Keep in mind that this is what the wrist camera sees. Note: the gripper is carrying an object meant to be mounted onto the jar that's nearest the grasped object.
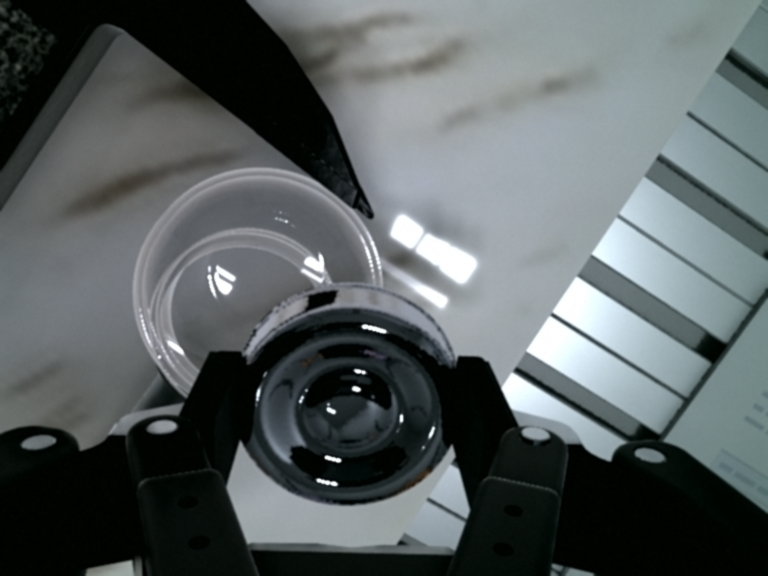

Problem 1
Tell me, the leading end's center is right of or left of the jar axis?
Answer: Right
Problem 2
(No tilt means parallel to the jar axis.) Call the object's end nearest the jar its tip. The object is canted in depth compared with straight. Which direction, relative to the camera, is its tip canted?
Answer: Toward the camera
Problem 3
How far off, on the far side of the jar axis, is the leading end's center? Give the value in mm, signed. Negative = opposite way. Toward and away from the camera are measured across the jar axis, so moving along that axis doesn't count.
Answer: +4.8
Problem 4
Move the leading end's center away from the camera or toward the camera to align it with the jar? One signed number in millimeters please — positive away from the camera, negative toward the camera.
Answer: -4.8
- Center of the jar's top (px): (243, 330)
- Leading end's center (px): (348, 384)
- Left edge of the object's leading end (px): (238, 366)
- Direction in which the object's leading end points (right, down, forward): [-0.05, -0.36, 0.93]
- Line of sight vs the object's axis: 29°
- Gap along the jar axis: 13.4 mm
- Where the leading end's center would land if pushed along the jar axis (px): (347, 367)
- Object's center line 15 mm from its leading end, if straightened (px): (349, 406)
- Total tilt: 9°
